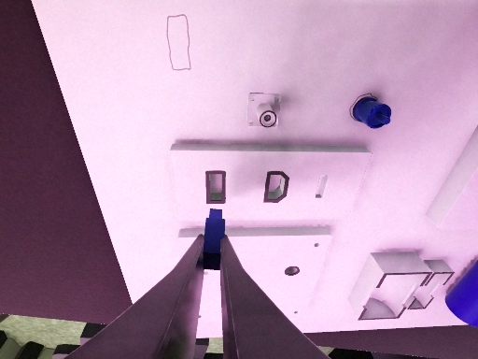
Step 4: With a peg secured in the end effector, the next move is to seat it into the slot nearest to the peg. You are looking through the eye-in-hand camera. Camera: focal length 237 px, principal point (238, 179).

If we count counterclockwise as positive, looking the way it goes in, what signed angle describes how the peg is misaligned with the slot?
-6.0°
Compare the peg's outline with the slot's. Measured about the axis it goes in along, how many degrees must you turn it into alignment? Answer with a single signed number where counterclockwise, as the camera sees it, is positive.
+6.0 degrees
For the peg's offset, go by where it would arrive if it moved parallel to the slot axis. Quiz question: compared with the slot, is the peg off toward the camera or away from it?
Away from it
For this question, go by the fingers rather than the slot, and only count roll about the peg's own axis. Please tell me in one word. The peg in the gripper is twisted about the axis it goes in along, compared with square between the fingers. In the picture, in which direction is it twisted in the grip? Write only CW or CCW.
CW
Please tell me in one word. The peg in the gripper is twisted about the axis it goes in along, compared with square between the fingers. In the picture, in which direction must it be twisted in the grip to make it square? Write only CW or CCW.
CCW
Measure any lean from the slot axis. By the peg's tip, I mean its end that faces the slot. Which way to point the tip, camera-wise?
Toward the camera.
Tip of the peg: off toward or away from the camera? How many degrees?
Away, 5.4°
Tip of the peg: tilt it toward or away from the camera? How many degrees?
Toward, 5.4°
